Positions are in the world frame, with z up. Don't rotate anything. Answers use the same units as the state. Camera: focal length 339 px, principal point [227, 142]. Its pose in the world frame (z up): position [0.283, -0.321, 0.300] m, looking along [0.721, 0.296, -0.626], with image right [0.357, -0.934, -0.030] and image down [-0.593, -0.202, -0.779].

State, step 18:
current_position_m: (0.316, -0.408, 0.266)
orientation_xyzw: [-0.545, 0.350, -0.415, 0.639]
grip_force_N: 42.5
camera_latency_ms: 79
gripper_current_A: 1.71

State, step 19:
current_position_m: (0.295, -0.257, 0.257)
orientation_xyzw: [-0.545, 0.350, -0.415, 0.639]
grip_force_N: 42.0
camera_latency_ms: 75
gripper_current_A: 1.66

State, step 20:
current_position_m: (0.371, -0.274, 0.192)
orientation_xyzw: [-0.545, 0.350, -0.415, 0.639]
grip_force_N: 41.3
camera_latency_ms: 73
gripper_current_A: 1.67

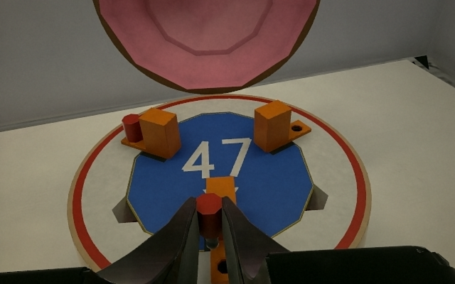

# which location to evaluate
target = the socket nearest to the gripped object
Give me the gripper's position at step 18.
(0.316, -0.408, 0.266)
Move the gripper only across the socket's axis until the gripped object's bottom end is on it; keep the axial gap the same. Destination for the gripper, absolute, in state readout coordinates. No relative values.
(0.368, -0.281, 0.192)
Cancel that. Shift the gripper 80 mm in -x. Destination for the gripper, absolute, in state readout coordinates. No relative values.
(0.291, -0.274, 0.192)
